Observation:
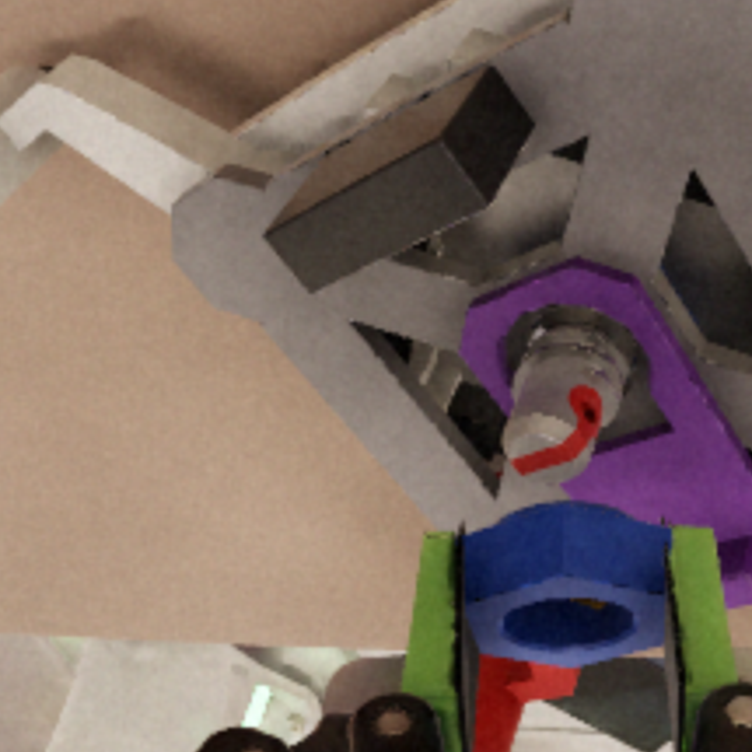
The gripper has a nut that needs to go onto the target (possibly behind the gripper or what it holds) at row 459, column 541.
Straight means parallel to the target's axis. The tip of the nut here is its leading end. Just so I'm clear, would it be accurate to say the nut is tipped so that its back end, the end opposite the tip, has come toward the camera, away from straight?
No
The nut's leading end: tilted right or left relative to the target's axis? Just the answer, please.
left
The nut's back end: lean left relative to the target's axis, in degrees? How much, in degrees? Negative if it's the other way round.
-18.0
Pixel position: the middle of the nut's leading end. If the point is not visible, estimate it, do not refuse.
[565, 537]
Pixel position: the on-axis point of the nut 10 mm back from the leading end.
[567, 592]
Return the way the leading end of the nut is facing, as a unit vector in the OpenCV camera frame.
[-0.02, -0.90, 0.44]
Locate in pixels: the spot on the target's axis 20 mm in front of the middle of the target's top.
[511, 542]
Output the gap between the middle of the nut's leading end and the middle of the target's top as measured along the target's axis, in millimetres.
15
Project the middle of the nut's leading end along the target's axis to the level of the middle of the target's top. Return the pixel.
[585, 474]
